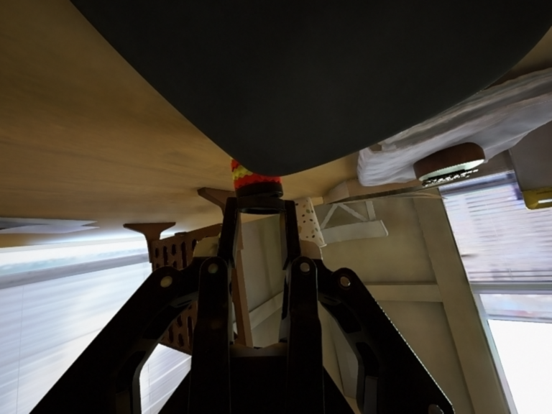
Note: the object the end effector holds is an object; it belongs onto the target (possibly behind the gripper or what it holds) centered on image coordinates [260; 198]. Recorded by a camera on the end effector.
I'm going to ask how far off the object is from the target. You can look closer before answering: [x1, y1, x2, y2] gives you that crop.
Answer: [210, 130, 320, 240]
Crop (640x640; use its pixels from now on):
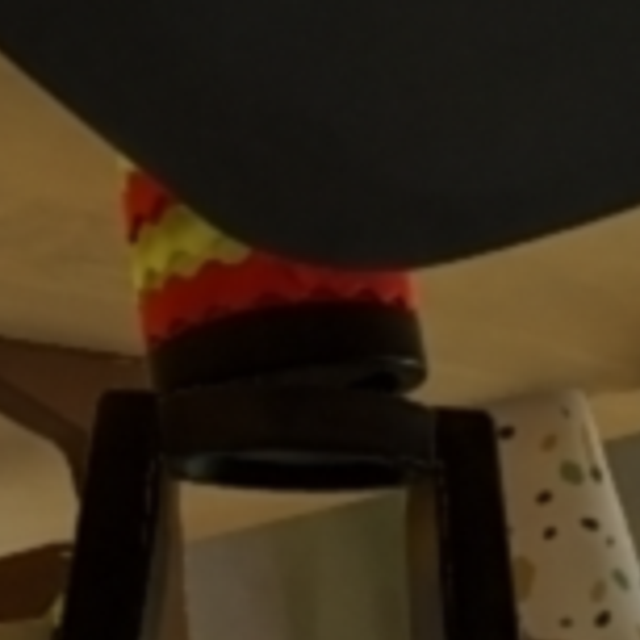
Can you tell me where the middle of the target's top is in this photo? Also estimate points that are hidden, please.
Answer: [292, 399]
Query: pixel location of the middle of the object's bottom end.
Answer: [296, 415]
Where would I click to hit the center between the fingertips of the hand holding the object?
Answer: [293, 448]
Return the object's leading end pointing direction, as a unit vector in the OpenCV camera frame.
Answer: [0.02, -0.98, 0.17]
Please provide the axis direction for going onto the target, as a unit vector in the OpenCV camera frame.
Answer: [-0.16, -0.97, 0.16]
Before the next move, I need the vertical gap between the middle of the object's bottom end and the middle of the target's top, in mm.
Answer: 3.4 mm
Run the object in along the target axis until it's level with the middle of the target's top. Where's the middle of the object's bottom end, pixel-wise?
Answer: [291, 385]
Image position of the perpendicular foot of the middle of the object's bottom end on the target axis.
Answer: [297, 428]
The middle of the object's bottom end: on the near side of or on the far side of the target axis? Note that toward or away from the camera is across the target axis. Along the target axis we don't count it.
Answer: Near side
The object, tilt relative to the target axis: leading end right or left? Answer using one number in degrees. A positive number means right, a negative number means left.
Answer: +11
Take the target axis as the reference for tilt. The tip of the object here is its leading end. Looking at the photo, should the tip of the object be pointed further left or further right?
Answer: It should be pointed further left.
